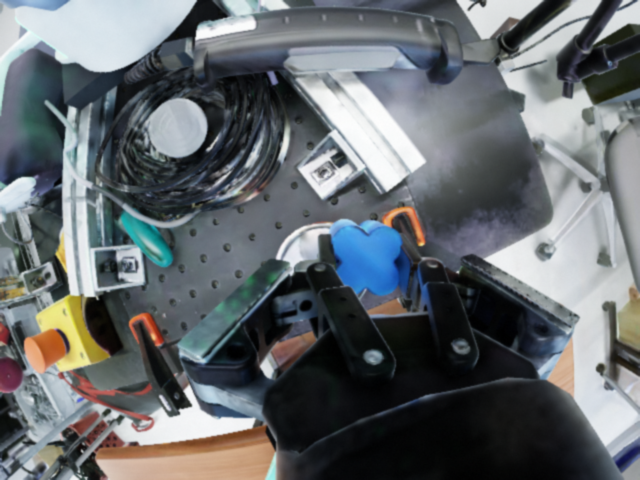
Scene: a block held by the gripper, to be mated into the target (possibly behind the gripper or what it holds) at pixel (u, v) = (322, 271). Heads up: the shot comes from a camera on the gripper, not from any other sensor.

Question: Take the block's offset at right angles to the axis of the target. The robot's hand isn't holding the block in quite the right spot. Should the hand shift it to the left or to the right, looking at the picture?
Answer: It should shift it to the left.
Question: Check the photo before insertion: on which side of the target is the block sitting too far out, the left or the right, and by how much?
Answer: The right, 22 mm
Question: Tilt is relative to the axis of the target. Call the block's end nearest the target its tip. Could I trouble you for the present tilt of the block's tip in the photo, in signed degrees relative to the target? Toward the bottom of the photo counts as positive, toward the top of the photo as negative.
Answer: -4°
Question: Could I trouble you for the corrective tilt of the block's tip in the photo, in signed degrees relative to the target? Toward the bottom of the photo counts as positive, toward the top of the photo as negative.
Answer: +4°
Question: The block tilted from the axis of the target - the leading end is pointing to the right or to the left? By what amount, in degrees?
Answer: left, 2°
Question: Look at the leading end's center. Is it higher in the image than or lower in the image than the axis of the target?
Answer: higher
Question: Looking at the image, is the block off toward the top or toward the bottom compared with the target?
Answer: It's off toward the top of the image.
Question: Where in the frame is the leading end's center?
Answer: [357, 248]
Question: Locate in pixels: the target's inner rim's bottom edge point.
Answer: [322, 312]
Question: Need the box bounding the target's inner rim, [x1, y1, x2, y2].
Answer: [279, 228, 365, 312]
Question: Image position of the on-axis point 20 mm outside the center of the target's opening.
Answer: [321, 277]
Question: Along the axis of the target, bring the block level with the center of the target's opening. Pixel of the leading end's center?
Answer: [356, 247]
